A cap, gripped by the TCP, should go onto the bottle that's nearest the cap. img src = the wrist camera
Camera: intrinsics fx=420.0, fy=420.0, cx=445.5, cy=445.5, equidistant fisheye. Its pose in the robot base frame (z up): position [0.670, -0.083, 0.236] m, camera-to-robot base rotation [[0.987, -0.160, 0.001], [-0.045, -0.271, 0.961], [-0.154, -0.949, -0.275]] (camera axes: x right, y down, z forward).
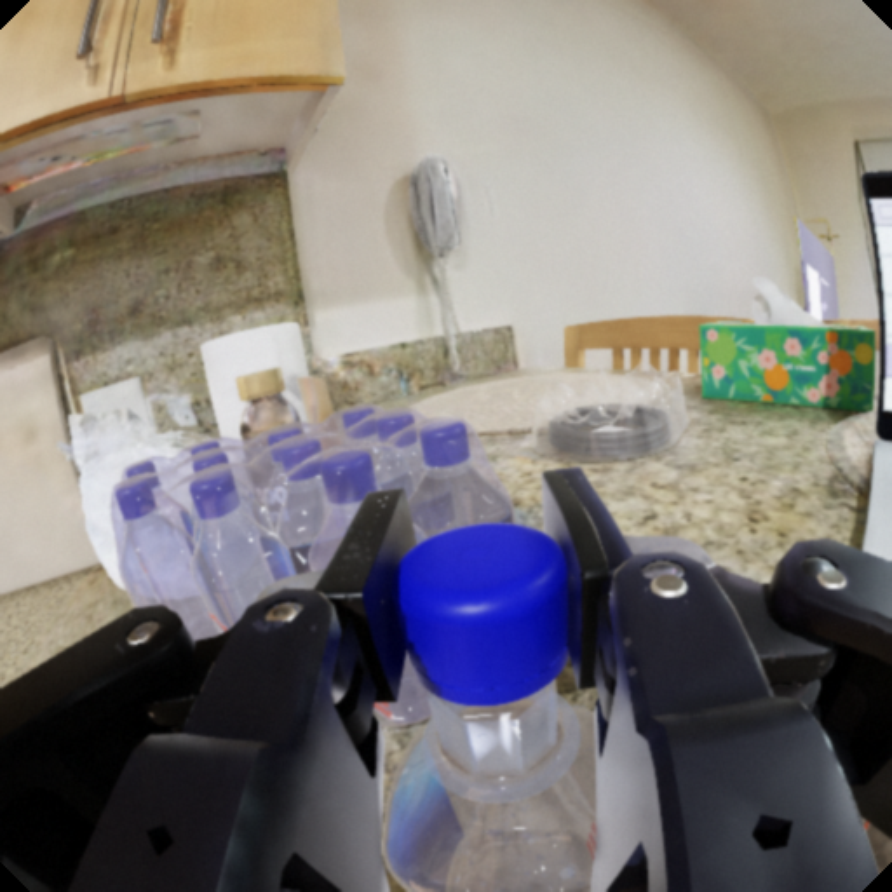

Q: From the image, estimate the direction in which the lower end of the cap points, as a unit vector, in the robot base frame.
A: [0.01, -0.06, -1.00]
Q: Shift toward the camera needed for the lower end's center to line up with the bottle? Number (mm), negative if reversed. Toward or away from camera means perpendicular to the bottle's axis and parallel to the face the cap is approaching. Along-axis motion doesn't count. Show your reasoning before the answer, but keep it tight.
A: Lower end at (490, 648), bottle at (491, 678)
Gap along the axis ≈ 2.8 mm
Pushed straight on, it lands at (492, 659)
Its miss has a component of 18.7 px away from the camera
Scale that way ≈ 3.83 px/mm
Offset = 18.7 / 3.83 = 4.9 mm
So: 4.9
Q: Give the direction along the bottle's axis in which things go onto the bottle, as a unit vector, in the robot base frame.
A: [0.00, 0.00, -1.00]
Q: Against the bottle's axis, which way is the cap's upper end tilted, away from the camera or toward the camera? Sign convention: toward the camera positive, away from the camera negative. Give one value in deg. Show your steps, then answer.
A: If it were straight, the cap would be seen about 46° from end-on
It's seen about 49° from end-on
Its upper end leans 49 - 46 = 3° away from the camera, so its lower end points toward the camera
So: -3
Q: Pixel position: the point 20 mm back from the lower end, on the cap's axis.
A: (476, 556)
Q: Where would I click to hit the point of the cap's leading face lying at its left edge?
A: (412, 658)
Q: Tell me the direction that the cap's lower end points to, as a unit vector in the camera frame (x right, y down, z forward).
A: [0.16, 0.96, 0.22]
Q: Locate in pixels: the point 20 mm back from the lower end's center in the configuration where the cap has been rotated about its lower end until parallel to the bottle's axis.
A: (478, 559)
